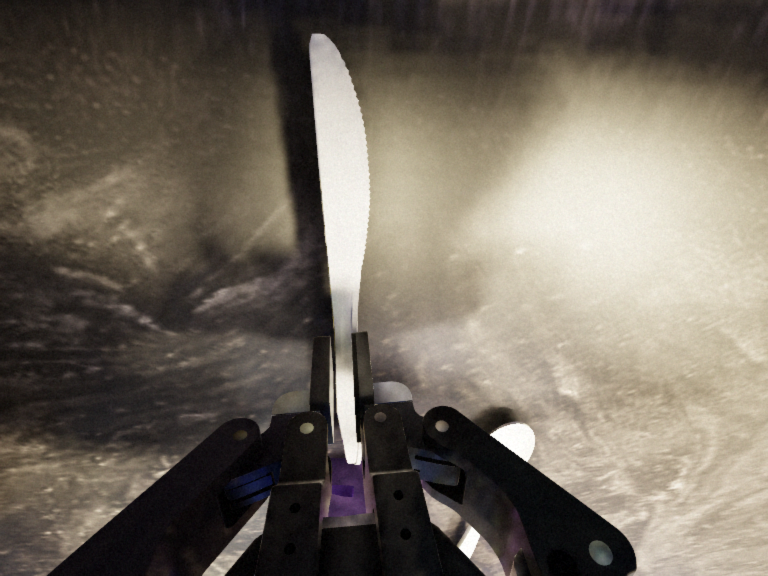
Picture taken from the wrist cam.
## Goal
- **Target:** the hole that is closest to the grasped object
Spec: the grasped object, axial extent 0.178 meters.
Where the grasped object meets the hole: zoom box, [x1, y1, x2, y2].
[290, 380, 420, 510]
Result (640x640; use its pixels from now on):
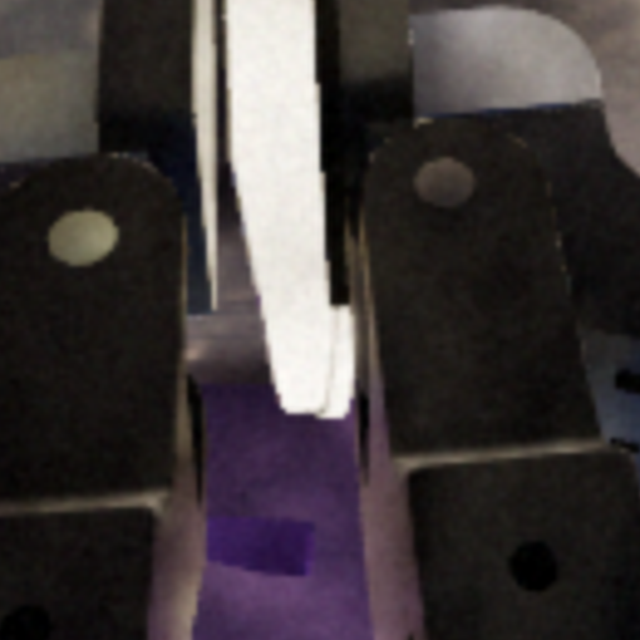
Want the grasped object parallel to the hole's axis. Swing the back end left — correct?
no
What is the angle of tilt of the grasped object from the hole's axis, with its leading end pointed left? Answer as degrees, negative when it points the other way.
-8
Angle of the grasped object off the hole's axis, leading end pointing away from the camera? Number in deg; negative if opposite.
2
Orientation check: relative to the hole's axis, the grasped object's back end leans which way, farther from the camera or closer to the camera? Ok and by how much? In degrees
closer, 2°
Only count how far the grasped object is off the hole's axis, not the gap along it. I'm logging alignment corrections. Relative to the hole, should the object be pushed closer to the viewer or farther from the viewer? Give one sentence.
It should be pushed closer to the viewer.
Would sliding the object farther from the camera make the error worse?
Yes
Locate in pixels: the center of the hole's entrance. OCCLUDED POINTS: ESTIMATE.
(250, 546)
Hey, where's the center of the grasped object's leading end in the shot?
(314, 405)
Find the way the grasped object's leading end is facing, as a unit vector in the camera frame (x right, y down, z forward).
[-0.01, 0.88, 0.48]
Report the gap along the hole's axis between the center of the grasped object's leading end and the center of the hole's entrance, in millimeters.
19.3 mm
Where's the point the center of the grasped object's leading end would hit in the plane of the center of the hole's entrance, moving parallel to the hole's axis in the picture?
(293, 532)
